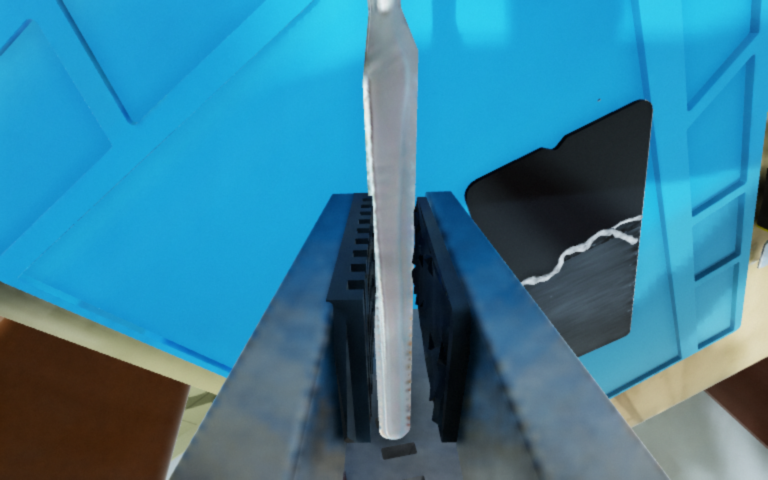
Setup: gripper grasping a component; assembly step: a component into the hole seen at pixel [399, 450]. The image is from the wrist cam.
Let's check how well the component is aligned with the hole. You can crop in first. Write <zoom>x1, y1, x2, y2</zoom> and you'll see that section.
<zoom>330, 360, 450, 480</zoom>
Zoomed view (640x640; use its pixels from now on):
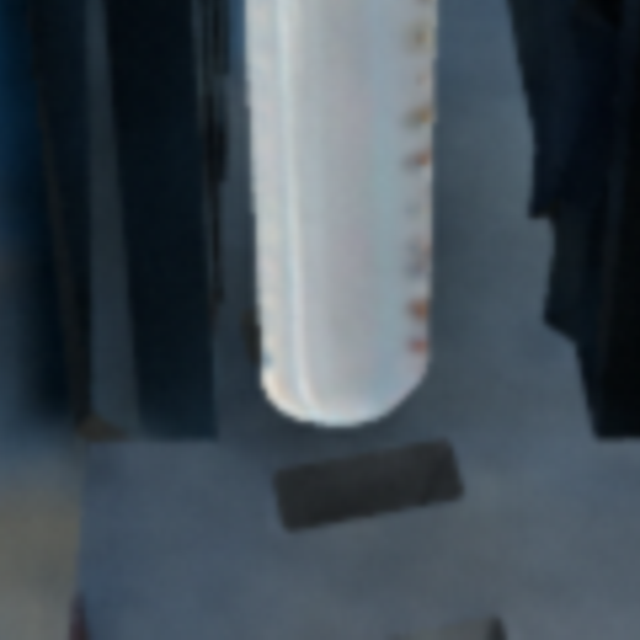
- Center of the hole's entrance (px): (368, 484)
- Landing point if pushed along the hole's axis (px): (335, 426)

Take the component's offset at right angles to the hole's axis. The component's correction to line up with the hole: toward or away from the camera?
Toward

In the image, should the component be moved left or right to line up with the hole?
Right

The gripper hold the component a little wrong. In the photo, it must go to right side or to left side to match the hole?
Right side

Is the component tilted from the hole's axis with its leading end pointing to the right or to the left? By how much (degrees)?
Right, 10°

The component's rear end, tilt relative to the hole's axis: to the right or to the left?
Left
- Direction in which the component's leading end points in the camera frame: [0.02, 0.90, 0.44]
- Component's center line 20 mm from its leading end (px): (336, 186)
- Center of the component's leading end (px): (339, 411)
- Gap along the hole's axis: 1.7 mm
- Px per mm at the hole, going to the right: 17.2

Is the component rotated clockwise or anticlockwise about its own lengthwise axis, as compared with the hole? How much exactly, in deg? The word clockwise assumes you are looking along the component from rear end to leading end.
Clockwise, 11°

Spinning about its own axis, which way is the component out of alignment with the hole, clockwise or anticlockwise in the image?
It's out clockwise.

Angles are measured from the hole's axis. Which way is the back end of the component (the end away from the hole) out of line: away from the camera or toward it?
Away from the camera

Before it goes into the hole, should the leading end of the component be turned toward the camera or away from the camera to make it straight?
away
